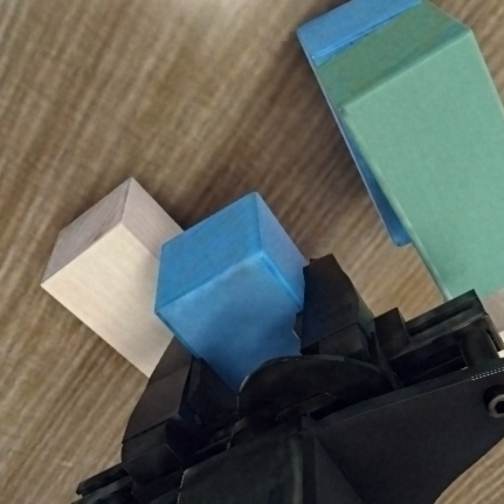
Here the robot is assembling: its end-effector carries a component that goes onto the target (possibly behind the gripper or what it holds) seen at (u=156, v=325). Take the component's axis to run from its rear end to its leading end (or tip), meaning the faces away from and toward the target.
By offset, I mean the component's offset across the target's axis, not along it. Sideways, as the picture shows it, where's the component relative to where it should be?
Too far right
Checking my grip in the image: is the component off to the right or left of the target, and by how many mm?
Right, 31.6 mm
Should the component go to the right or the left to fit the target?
It should go to the left.
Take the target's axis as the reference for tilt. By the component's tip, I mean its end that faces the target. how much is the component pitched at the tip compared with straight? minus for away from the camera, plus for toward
+2°
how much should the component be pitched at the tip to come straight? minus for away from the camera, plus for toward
-2°
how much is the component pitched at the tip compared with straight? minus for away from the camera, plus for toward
+2°
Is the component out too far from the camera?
No
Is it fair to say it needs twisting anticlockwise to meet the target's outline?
Yes
